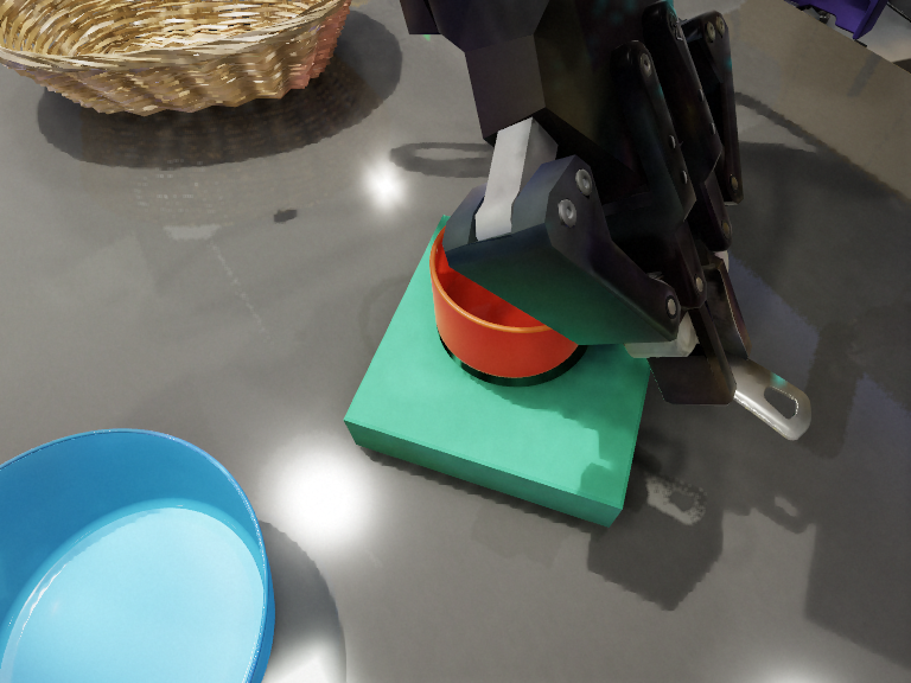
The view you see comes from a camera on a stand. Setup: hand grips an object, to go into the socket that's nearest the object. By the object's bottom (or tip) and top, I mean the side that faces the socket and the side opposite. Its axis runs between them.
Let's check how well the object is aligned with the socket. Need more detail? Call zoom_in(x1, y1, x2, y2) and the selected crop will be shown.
zoom_in(390, 180, 720, 510)
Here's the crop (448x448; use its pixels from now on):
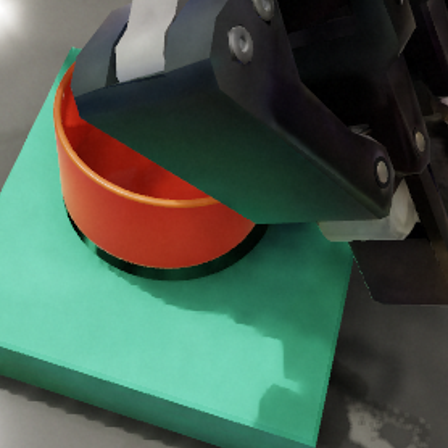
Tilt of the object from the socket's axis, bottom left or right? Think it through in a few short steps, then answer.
Bottom at (160, 185)
10 mm back along its center line: (163, 164)
If it were straight, that would be at (161, 166)
The difference has a component of 1.9 px right
At about 3.54 px/mm, that's 1.9 / 3.54 = 0.5 mm
Its top leans asin(0.5 / 10) = 3° that way, so its bottom points left
Answer: Left
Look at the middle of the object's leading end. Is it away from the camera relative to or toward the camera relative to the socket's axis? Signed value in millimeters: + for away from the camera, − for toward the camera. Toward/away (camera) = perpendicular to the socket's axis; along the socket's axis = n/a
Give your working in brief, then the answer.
Bottom at (160, 185), socket at (168, 184)
Gap along the axis ≈ 4.0 mm
Pushed straight in, it lands at (160, 193)
Its miss has a component of 9.5 px toward the camera
Scale that way ≈ 2.78 px/mm
Offset = 9.5 / 2.78 = 3.4 mm
Answer: -3.4
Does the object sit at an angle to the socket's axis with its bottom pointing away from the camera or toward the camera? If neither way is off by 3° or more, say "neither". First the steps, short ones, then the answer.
If it were straight, the object would be seen about 34° from end-on
It's seen about 39° from end-on
Its top leans 39 - 34 = 5° away from the camera, so its bottom points toward the camera
Answer: Toward
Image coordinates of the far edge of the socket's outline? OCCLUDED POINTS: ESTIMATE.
(173, 100)
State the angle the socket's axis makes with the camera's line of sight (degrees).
34°
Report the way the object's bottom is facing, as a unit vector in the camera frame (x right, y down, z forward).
[-0.02, 0.58, 0.81]
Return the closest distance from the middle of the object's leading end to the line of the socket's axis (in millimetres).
4.1 mm
